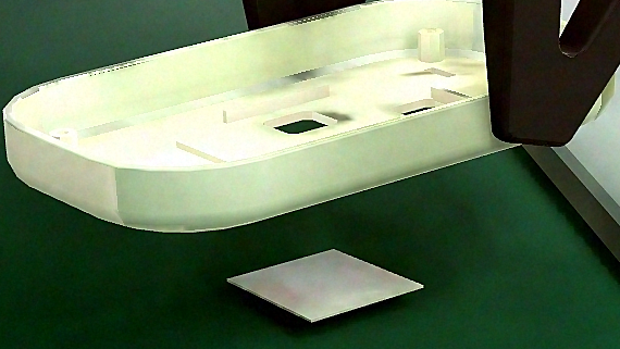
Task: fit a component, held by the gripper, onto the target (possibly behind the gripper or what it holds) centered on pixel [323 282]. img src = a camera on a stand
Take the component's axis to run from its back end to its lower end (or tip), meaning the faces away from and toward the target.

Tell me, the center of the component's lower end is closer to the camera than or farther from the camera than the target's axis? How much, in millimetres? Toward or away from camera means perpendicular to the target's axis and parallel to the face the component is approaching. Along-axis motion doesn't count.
Farther, 2.9 mm
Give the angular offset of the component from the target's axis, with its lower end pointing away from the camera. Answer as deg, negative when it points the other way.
-0.7
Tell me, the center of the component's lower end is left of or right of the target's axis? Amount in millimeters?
Left, 0.5 mm
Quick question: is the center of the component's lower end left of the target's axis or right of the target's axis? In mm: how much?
Left, 0.5 mm
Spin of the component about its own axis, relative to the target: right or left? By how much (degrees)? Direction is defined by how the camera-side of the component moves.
0.0°
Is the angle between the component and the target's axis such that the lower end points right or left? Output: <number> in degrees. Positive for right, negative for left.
0.5
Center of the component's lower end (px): [316, 140]
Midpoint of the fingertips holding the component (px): [403, 109]
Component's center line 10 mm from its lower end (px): [314, 80]
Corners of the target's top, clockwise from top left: [225, 279], [334, 246], [422, 285], [311, 321]
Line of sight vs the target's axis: 67.9°
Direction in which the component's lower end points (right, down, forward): [0.05, 0.93, 0.36]
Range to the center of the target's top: 40.6 cm
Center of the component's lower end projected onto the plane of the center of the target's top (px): [320, 275]
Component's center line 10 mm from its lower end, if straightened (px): [315, 80]
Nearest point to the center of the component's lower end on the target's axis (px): [320, 146]
